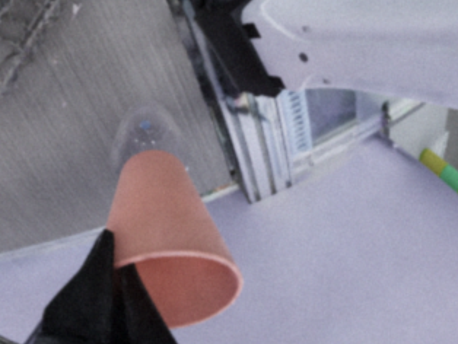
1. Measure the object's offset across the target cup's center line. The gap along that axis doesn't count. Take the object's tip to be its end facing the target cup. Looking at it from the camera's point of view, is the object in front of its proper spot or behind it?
front
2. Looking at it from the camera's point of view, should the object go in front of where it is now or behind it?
behind
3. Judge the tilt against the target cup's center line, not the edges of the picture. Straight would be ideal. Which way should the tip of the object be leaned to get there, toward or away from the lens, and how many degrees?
Toward the lens, 3°
